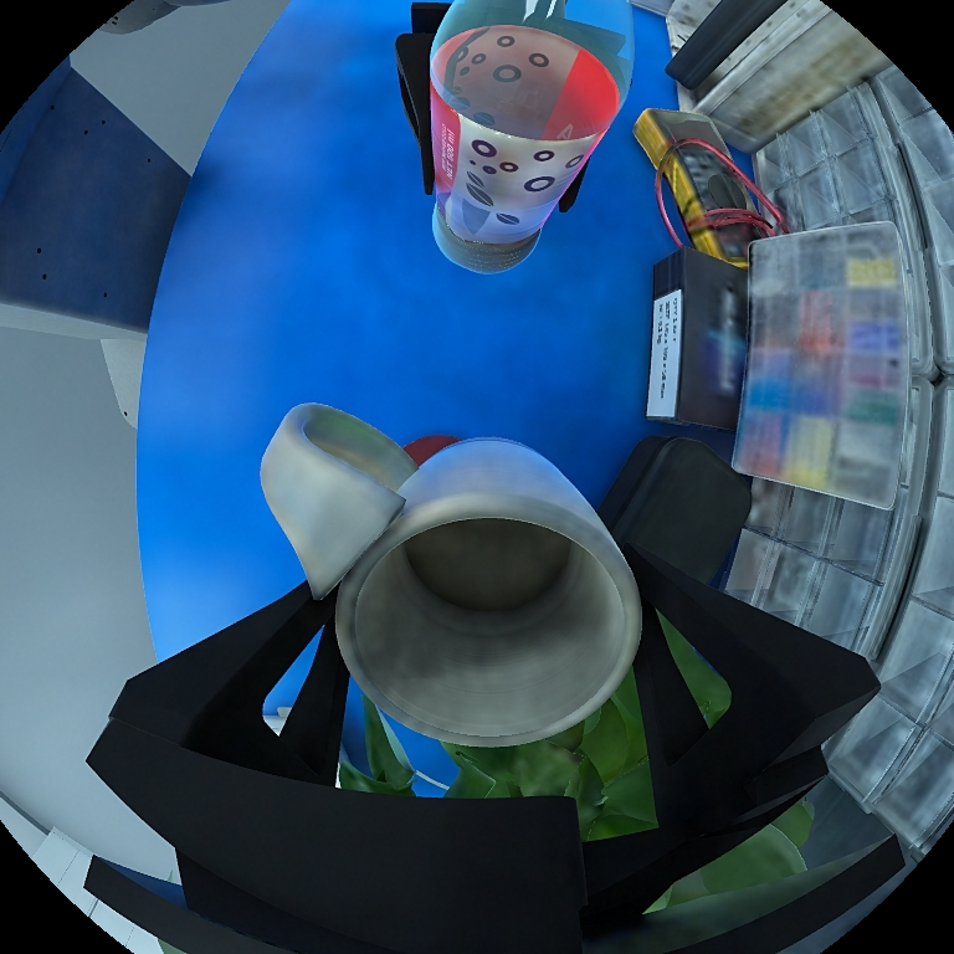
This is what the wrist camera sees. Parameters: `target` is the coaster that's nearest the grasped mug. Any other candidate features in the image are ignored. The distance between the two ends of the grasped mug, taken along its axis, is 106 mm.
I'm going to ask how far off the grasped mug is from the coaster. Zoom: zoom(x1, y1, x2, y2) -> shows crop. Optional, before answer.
zoom(240, 330, 640, 730)
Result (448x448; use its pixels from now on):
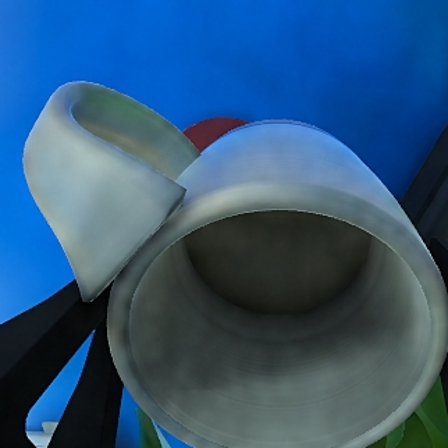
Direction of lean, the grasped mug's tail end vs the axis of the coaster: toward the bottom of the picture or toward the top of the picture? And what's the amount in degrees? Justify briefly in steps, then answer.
Leading end at [277, 216]
50 mm back along its center line: [280, 263]
If it were straight, that would be at [297, 259]
The difference has a component of 3.2 px toward the bottom of the picture
At about 3.0 px/mm, that's 3.2 / 3.0 = 1.1 mm
Its tail end leans asin(1.1 / 50) = 1° that way, so its leading end points toward the top of the picture
Answer: 1° down
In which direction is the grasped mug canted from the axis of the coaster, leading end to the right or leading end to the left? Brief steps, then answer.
Leading end at [277, 216]
50 mm back along its center line: [280, 263]
If it were straight, that would be at [297, 259]
The difference has a component of 16.8 px to the left
At about 3.21 px/mm, that's 16.8 / 3.21 = 5.2 mm
Its tail end leans asin(5.2 / 50) = 6° that way, so its leading end points to the right
Answer: right
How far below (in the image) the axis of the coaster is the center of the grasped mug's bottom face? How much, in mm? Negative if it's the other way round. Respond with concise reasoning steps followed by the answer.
Leading end at [277, 216], coaster at [223, 182]
Gap along the axis ≈ 121.0 mm
Pushed straight on, it lands at [255, 167]
Its miss has a component of 14.3 px toward the top of the picture
Scale that way ≈ 1.46 px/mm
Offset = 14.3 / 1.46 = 9.8 mm
Answer: -9.8
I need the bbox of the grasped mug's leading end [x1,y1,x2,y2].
[181, 118, 372, 302]
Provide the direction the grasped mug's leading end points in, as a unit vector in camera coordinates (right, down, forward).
[0.00, -0.18, 0.98]
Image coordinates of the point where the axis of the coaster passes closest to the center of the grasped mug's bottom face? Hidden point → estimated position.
[226, 240]
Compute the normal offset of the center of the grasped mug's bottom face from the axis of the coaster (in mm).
23.5
